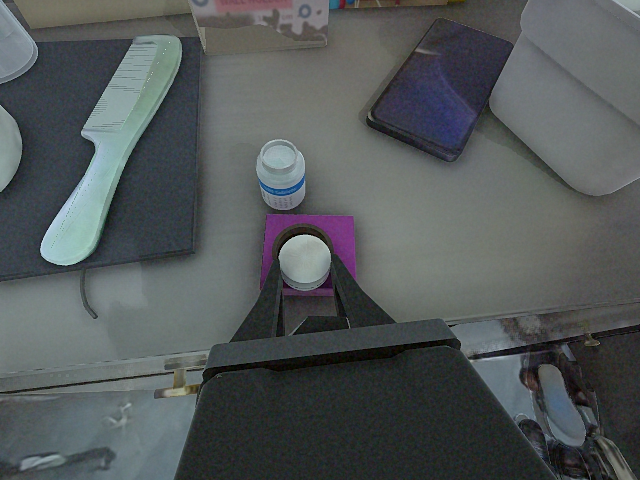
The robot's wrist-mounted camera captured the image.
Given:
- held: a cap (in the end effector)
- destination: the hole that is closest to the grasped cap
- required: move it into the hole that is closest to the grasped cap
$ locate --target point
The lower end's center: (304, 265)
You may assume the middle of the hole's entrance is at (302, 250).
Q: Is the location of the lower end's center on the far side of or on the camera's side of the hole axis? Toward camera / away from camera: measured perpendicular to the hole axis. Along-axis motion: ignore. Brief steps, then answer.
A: Lower end at (304, 265), hole at (302, 250)
Gap along the axis ≈ 5.2 mm
Pushed straight in, it lands at (304, 269)
Its miss has a component of 18.8 px towards the camera
Scale that way ≈ 1.65 px/mm
Offset = 18.8 / 1.65 = 11.4 mm
Final answer: camera's side
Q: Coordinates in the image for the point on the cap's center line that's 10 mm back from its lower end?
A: (305, 259)
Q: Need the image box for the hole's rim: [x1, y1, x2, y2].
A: [276, 226, 329, 275]
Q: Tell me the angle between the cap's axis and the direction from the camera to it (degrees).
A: 20
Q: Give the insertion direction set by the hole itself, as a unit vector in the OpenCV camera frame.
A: [-0.03, 0.42, 0.91]
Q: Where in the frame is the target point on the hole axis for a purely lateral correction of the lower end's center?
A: (302, 246)
